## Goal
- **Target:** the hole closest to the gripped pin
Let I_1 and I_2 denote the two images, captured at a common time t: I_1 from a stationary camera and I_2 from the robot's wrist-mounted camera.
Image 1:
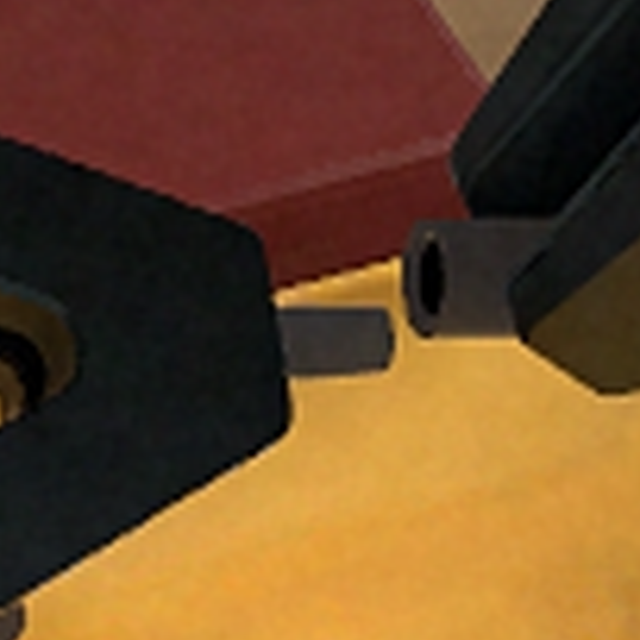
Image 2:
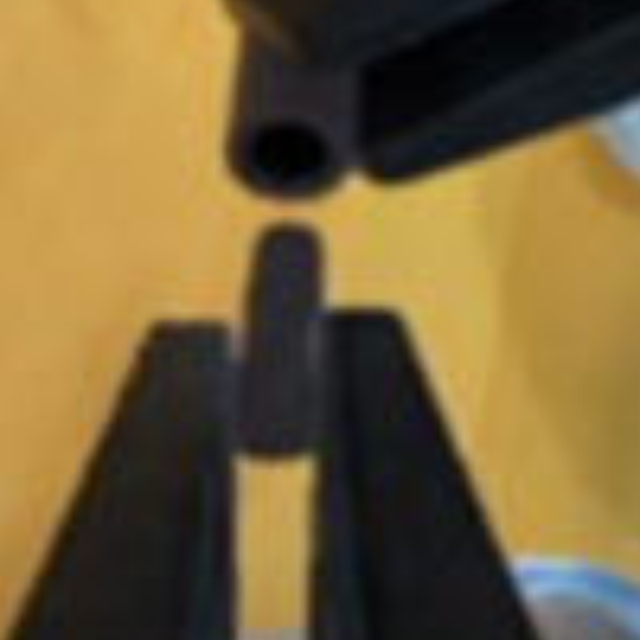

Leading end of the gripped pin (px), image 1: (382, 339)
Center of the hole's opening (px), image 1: (425, 279)
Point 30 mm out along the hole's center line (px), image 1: (7, 284)
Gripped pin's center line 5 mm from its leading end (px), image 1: (315, 342)
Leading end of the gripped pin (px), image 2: (289, 244)
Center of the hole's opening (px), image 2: (287, 157)
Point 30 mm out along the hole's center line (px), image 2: (255, 523)
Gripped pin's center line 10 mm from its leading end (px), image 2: (278, 357)
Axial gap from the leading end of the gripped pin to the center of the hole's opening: 4 mm
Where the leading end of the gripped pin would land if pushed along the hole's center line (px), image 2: (292, 205)
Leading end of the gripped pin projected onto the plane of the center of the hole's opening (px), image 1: (433, 338)
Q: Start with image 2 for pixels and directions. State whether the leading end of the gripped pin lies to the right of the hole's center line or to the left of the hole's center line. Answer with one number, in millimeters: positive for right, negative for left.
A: 1
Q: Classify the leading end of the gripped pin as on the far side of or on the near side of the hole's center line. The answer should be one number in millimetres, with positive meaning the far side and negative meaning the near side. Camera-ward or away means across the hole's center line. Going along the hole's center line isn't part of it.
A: 4
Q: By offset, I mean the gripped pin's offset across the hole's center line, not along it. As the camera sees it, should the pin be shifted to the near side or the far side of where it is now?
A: the near side
